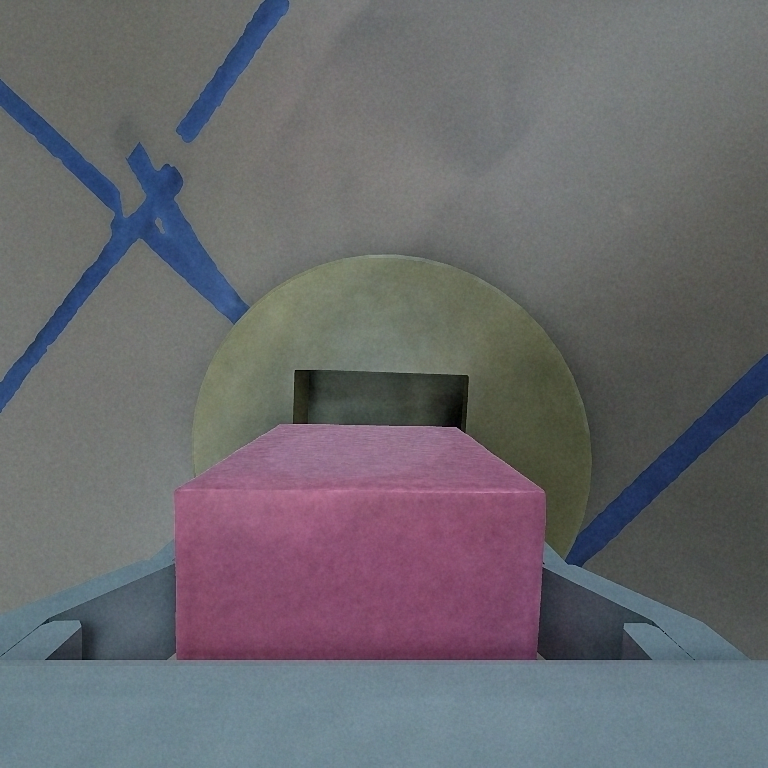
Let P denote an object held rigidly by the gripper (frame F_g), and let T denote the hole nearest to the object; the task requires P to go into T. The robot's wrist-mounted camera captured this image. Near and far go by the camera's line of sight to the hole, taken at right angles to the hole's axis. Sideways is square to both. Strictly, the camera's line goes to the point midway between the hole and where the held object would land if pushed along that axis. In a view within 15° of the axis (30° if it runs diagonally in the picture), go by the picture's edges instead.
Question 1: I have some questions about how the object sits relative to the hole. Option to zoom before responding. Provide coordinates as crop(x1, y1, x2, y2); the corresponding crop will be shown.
crop(200, 298, 670, 768)
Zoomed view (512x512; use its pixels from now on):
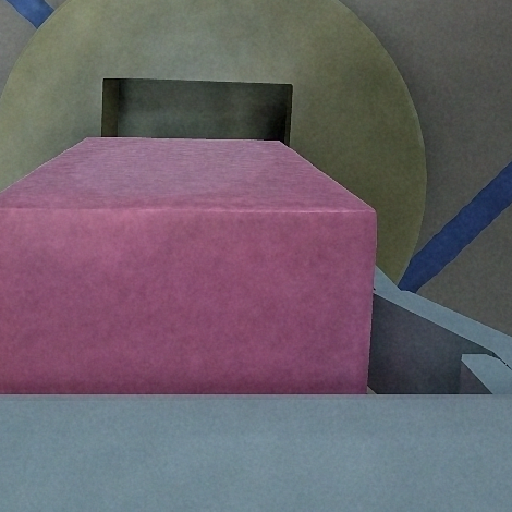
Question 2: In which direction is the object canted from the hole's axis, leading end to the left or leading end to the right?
Left
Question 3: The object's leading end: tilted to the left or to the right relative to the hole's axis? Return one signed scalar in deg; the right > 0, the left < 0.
-9
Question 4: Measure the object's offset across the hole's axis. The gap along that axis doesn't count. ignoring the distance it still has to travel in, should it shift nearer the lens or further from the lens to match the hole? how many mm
nearer the lens, 15.1 mm
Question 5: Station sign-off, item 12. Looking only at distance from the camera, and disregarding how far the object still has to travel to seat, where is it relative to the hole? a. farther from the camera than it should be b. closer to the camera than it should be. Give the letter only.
a
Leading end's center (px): (180, 233)
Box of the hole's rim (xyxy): [97, 76, 292, 279]
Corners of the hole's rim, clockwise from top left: (101, 76), (292, 84), (283, 279), (97, 259)
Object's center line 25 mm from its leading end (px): (178, 279)
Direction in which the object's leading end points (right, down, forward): [-0.03, -0.05, 1.00]
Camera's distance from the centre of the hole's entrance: 12.0 cm
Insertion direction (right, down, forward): [0.13, -0.04, 0.99]
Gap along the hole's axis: 7.2 mm
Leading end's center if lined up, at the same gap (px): (186, 182)
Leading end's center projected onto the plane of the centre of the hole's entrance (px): (184, 224)
